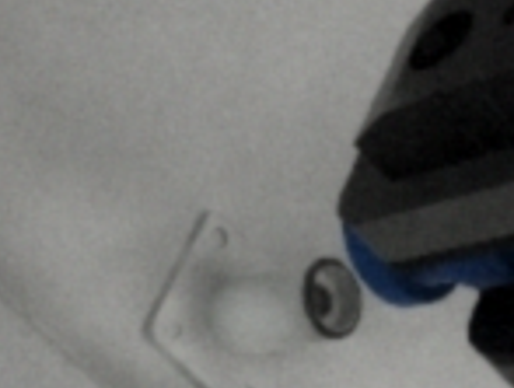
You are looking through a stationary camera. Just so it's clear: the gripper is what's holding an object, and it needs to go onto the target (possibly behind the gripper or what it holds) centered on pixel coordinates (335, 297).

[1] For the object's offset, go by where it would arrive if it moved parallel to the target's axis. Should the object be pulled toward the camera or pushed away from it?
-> pushed
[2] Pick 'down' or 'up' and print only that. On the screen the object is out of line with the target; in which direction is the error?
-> up
